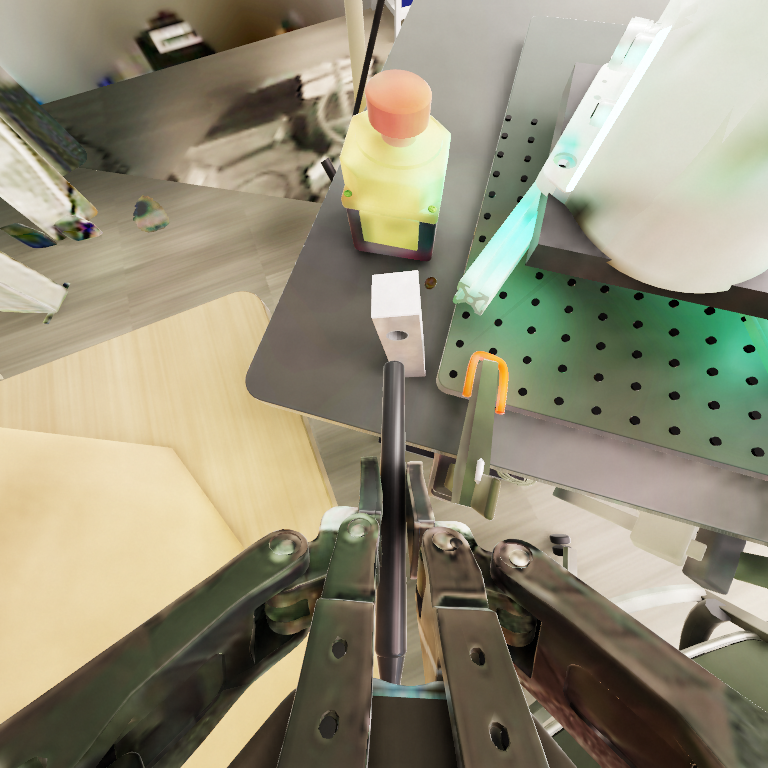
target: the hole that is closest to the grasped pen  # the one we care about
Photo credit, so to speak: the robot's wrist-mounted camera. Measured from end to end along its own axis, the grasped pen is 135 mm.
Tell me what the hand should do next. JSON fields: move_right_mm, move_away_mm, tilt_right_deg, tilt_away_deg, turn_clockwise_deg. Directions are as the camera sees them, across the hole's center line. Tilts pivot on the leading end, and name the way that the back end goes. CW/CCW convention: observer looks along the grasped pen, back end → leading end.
{"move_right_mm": 1.9, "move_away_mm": 2.5, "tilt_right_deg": 1, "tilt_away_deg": 12, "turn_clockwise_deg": 0}

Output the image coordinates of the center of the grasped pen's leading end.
(394,364)

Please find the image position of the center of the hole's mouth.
(397,335)

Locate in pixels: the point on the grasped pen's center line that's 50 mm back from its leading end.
(393,457)

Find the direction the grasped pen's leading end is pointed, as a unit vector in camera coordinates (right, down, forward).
[0.02, -0.87, 0.49]

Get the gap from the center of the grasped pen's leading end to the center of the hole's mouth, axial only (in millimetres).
18.2 mm

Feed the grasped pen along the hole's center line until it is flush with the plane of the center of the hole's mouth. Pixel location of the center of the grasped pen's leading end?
(393,333)
